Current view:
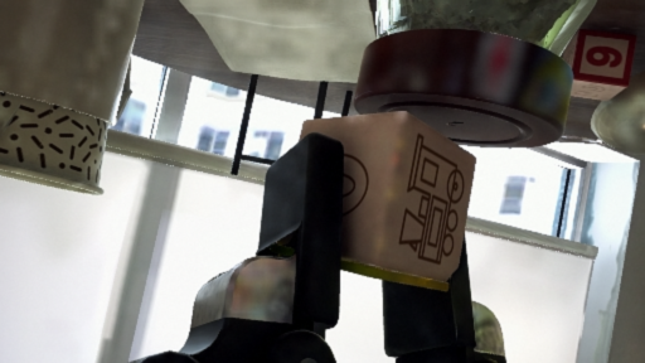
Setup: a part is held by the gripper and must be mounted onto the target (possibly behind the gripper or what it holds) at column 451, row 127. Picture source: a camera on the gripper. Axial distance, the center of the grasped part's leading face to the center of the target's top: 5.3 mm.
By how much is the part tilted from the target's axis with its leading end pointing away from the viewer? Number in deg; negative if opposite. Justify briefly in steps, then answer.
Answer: If it were straight, the part would be seen about 79° from end-on
It's seen about 74° from end-on
Its tail end leans 79 - 74 = 5° toward the viewer, so its leading end points away from the viewer
Answer: +5
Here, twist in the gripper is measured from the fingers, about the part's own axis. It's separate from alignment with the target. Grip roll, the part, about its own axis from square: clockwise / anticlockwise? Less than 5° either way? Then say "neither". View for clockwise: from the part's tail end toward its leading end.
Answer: Clockwise
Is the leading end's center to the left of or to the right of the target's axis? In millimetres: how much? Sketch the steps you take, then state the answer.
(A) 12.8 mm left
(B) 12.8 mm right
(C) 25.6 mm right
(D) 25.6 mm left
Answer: Leading end at (389, 137), target at (451, 127)
Gap along the axis ≈ 5.3 mm
Pushed straight on, it lands at (394, 114)
Its miss has a component of 58.5 px to the left
Scale that way ≈ 4.58 px/mm
Offset = 58.5 / 4.58 = 12.8 mm
Answer: A
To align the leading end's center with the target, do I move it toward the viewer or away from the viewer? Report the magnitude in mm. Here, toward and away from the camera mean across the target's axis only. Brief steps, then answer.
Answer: Leading end at (389, 137), target at (451, 127)
Gap along the axis ≈ 5.3 mm
Pushed straight on, it lands at (394, 114)
Its miss has a component of 3.1 px toward the viewer
Scale that way ≈ 1.05 px/mm
Offset = 3.1 / 1.05 = 3.0 mm
Answer: 3.0 mm away
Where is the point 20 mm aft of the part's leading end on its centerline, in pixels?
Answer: (371, 226)
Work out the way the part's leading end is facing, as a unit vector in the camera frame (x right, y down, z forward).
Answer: [0.22, -0.96, 0.16]
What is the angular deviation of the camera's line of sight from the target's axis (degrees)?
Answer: 77
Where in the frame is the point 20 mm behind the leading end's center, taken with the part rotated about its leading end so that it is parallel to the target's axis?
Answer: (371, 226)
